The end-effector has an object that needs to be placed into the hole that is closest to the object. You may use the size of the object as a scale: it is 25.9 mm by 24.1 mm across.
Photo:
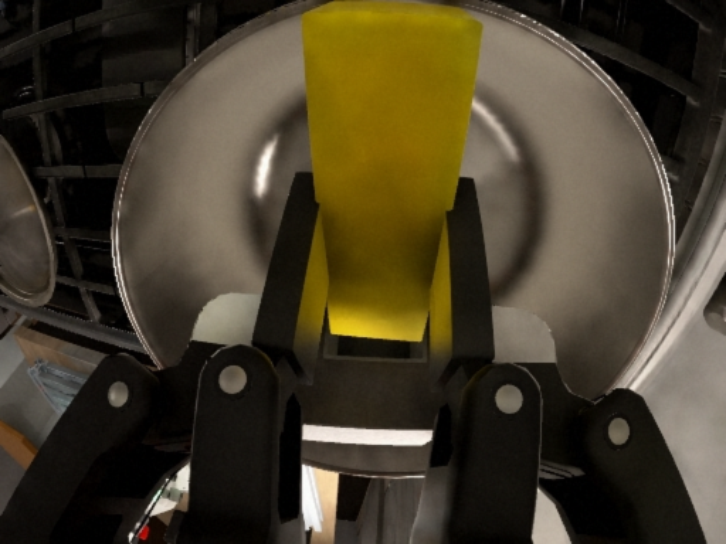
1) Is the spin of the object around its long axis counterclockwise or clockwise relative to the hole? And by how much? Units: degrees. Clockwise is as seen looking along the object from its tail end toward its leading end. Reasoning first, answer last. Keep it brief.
Across its leading end, its midline runs from (336, 301) to (421, 308)
Matched to the hole, that would run from (336, 303) to (421, 306)
So it's rolled about 3° clockwise
=> clockwise, 3°

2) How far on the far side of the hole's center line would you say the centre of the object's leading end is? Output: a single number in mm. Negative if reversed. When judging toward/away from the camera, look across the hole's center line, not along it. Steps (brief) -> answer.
Leading end at (379, 305), hole at (376, 316)
Gap along the axis ≈ 12.4 mm
Pushed straight in, it lands at (377, 322)
Its miss has a component of 5.3 px towards the camera
Scale that way ≈ 2.73 px/mm
Offset = 5.3 / 2.73 = 1.9 mm
=> -1.9

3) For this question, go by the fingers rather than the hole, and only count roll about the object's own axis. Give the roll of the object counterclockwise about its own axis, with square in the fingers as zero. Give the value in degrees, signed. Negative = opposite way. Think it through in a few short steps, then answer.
Across its leading end, its midline runs from (336, 301) to (421, 308)
Square in the fingers, that would run from (336, 302) to (421, 308)
So it's rolled about 1° clockwise
=> -1

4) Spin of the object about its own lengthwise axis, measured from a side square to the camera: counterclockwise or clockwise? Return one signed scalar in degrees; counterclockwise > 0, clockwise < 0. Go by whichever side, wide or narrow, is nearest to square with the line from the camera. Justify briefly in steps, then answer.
Across its leading end, its midline runs from (336, 301) to (421, 308)
Square to the camera, that would run from (336, 302) to (421, 307)
So it's rolled about 2° clockwise
=> -2

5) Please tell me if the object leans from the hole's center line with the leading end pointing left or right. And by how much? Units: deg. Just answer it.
right, 1°

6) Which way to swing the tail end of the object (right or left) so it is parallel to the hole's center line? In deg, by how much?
right, 1°

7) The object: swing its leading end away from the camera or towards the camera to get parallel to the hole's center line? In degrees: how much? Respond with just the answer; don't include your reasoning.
away, 10°

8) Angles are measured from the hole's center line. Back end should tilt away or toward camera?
toward
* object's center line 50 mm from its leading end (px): (387, 155)
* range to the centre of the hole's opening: 12.0 cm
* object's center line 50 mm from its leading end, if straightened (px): (389, 182)
